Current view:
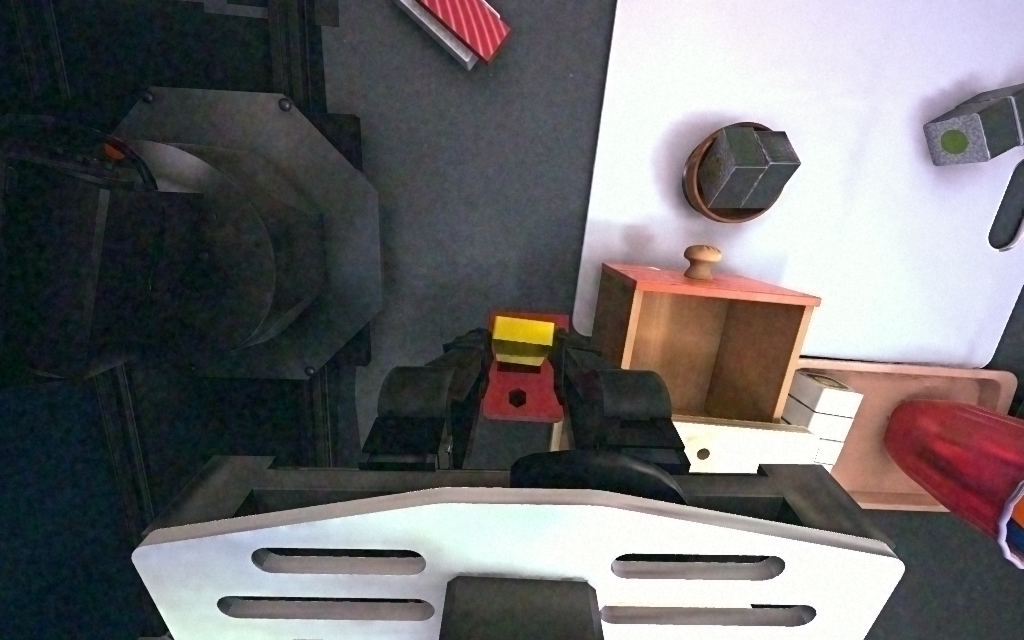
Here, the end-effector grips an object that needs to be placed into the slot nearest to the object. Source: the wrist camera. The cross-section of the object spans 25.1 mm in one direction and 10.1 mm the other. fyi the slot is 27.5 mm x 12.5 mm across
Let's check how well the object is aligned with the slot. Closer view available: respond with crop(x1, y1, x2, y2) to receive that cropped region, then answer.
crop(440, 270, 560, 390)
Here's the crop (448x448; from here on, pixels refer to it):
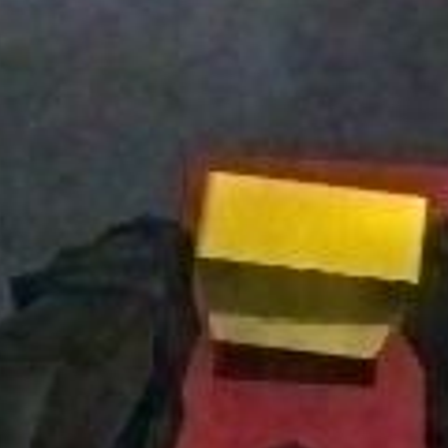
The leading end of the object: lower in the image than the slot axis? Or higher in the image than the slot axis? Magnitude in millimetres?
0.3 mm lower
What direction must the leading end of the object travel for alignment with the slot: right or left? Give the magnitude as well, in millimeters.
0.2 mm right
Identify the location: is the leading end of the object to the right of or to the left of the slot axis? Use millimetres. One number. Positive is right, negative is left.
-0.2
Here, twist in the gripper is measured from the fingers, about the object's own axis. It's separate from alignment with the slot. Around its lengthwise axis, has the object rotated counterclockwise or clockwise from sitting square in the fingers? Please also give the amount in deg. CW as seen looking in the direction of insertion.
5 degrees clockwise
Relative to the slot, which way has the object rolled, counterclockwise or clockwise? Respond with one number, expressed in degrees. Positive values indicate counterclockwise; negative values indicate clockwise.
-4
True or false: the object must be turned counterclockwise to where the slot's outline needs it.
True
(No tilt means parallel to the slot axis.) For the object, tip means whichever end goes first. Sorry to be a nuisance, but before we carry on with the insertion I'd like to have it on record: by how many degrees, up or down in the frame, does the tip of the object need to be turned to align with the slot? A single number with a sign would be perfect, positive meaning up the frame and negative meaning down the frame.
-4°
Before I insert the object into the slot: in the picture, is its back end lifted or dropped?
Dropped
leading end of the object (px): (296, 318)
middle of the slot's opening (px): (295, 346)
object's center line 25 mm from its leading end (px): (299, 294)
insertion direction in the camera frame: [0.00, 0.28, 0.96]
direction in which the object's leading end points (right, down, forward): [0.00, 0.22, 0.98]
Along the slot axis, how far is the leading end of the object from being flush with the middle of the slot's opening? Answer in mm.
Can't tell exactly when looking along the axis: about 2 to 30 mm. A side view would settle it.
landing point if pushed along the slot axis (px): (294, 347)
